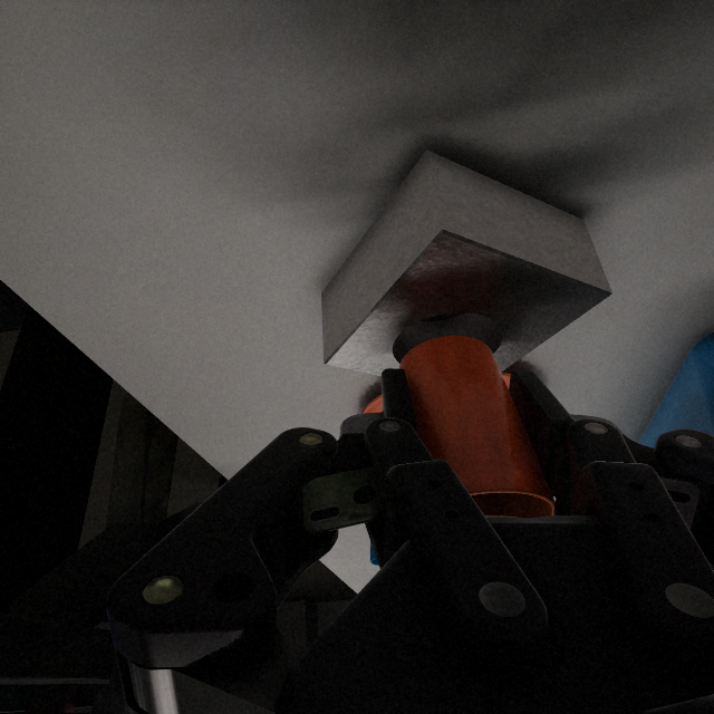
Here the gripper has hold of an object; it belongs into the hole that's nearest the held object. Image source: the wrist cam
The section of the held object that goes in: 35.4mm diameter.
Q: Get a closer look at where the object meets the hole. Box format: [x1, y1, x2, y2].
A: [320, 190, 680, 550]
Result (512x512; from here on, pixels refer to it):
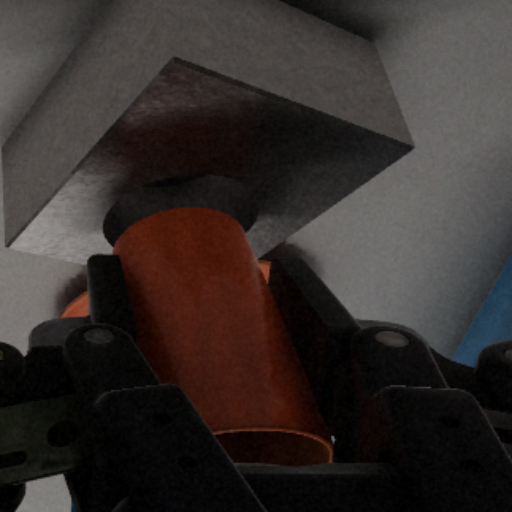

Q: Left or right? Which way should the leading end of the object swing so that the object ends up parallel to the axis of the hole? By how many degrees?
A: 1° right

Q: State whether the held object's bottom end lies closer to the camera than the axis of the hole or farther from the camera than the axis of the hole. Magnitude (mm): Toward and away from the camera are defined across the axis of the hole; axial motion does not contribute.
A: 3 mm closer

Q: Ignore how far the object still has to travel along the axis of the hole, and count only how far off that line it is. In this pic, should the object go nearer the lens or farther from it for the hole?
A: Farther

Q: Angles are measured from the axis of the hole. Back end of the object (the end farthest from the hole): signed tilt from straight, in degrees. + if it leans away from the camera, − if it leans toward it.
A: -6°

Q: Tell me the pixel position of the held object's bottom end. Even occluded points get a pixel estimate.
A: (177, 248)

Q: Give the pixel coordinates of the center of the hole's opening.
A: (180, 221)

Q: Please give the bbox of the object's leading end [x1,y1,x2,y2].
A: [111, 204, 245, 286]

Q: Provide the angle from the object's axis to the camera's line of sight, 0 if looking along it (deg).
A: 54

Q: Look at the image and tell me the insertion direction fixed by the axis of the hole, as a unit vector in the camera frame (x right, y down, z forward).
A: [-0.06, -0.85, 0.53]

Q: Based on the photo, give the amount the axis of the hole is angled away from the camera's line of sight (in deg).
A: 58

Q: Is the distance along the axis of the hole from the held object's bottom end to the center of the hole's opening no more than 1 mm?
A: no

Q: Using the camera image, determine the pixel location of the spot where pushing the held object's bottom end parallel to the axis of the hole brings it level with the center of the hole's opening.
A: (172, 215)

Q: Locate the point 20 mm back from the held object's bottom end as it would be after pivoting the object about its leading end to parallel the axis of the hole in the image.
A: (191, 328)
